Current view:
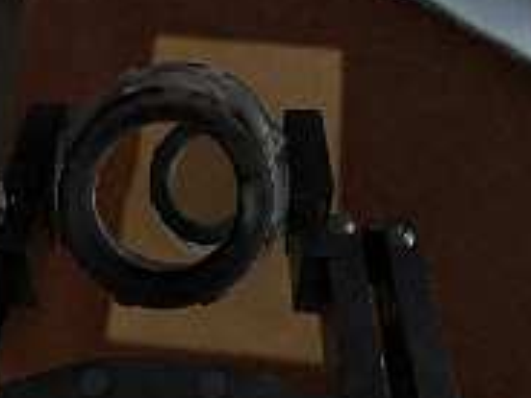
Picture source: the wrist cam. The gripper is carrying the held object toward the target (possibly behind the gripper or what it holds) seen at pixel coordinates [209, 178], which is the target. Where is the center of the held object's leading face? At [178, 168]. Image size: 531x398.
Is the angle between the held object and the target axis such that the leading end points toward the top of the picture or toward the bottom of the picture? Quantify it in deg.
up, 8°

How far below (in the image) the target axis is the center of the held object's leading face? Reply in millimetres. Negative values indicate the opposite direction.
-0.8

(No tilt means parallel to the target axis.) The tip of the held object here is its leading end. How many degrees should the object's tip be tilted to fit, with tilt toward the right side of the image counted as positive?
9°

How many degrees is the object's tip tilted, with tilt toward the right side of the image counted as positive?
-9°
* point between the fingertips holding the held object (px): [176, 150]
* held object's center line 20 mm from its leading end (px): [174, 178]
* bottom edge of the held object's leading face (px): [177, 280]
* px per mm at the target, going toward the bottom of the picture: 3.8
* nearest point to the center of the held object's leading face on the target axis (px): [178, 172]
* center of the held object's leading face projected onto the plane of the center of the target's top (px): [209, 175]
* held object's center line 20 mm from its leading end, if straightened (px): [157, 163]
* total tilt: 12°
